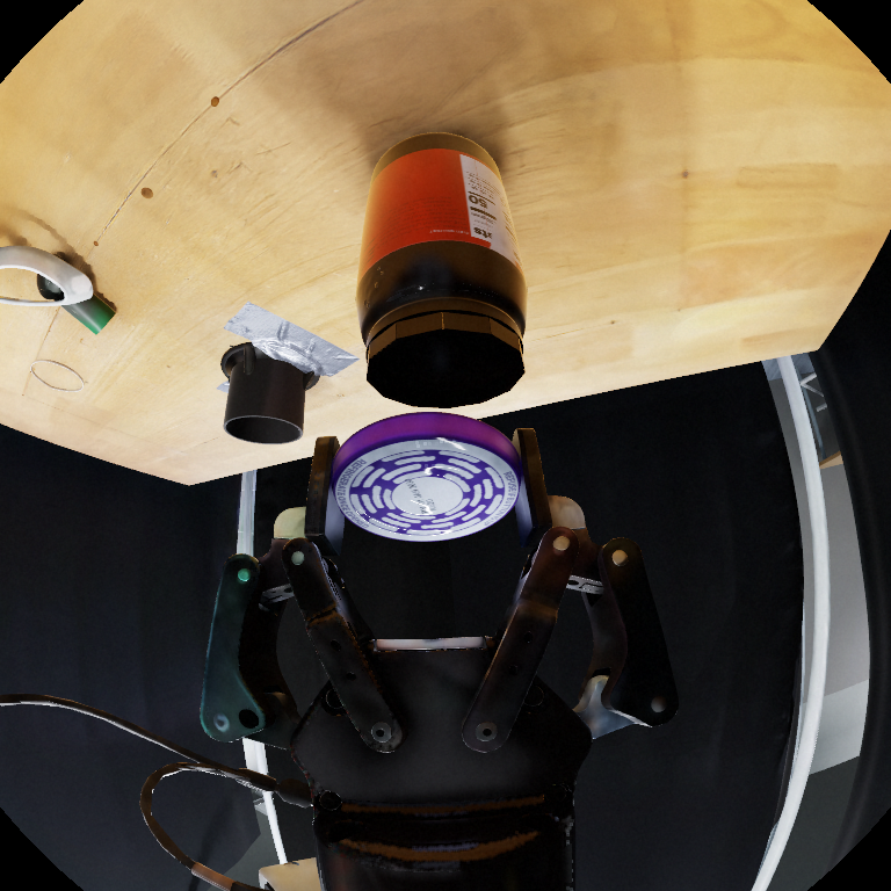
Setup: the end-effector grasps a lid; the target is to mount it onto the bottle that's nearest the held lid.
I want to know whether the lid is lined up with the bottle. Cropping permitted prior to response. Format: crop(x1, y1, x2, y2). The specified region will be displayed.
crop(260, 220, 630, 590)
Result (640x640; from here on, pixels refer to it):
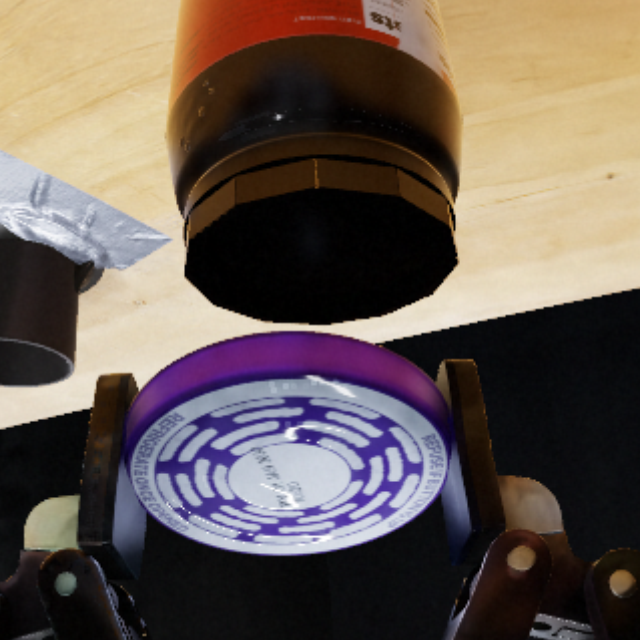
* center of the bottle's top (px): [322, 269]
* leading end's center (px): [288, 445]
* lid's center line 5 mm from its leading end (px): [288, 465]
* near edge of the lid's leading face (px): [277, 328]
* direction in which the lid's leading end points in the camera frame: [-0.06, -0.76, 0.65]
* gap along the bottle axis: 36.9 mm
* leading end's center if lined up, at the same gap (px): [331, 435]
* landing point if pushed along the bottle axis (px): [282, 284]
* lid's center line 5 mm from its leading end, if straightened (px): [288, 469]
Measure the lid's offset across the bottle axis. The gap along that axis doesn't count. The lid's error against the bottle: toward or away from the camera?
Away
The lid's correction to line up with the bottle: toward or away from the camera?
Toward
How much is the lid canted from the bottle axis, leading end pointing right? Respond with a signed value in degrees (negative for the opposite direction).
-0.8
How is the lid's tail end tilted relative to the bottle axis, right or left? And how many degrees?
right, 0.8°
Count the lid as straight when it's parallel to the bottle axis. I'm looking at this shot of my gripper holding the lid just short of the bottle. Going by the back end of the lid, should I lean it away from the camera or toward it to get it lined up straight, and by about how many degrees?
Away from the camera, 21.1°
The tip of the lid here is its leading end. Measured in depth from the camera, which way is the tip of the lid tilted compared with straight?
Away from the camera
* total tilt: 21.2°
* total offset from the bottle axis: 10.7 mm
